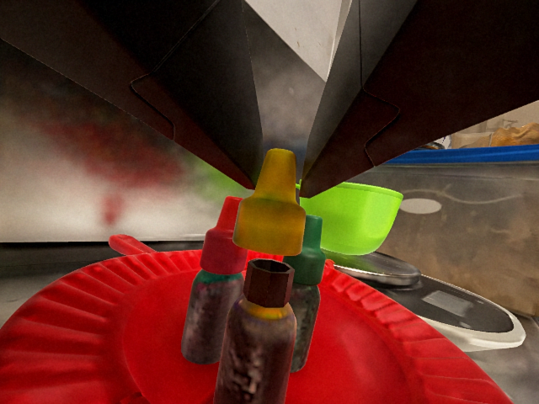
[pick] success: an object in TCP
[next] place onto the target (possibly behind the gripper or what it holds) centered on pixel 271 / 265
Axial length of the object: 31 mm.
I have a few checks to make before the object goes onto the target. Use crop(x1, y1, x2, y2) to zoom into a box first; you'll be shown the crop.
crop(170, 90, 400, 320)
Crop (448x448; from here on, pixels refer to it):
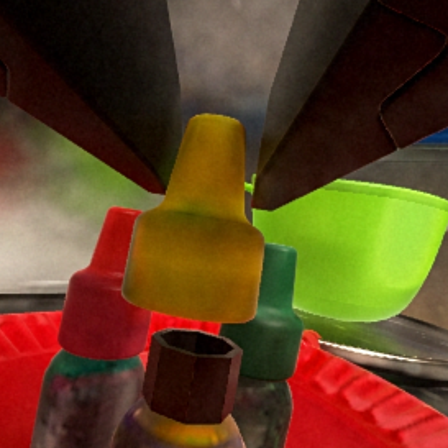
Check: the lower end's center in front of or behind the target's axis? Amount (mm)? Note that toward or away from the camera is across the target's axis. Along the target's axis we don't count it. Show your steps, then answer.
Lower end at (187,307), target at (197,341)
Gap along the axis ≈ 7.7 mm
Pushed straight on, it lands at (178,355)
Its miss has a component of 17.3 px toward the viewer
Scale that way ≈ 1.81 px/mm
Offset = 17.3 / 1.81 = 9.6 mm
Final answer: In front, 9.6 mm
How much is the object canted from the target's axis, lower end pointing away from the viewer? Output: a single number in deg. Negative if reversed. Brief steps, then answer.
Lower end at (187,307)
30 mm back along its center line: (217,123)
If it were straight, that would be at (219,121)
The difference has a component of 1.8 px away from the viewer
At about 1.48 px/mm, that's 1.8 / 1.48 = 1.2 mm
Its top leans asin(1.2 / 30) = 2° that way, so its lower end points toward the viewer
Final answer: -2
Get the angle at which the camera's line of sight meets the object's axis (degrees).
80 deg
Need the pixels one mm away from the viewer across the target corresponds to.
1.6
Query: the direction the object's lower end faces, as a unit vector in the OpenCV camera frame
[-0.16, 0.99, -0.04]
